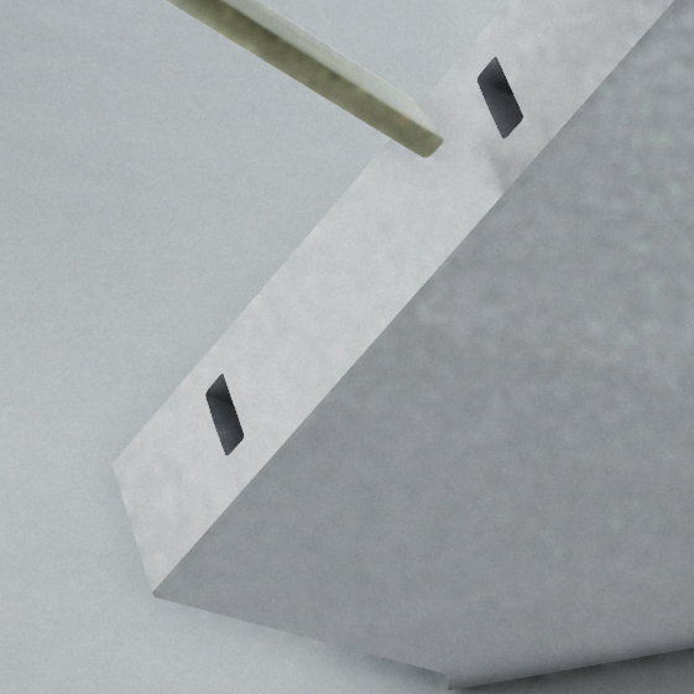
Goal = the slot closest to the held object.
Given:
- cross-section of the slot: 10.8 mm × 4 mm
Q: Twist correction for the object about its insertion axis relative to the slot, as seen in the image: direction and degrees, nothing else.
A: clockwise 10.9°
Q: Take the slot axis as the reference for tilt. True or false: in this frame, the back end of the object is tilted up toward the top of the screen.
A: True
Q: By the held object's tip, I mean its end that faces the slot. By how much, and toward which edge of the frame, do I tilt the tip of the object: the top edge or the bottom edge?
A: 8.9° toward the top edge
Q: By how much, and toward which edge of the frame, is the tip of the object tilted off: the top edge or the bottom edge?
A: 8.9° toward the bottom edge
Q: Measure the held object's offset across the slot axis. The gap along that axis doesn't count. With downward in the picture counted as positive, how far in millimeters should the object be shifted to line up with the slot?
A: -6.6 mm
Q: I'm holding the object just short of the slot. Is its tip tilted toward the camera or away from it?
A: Away from the camera.
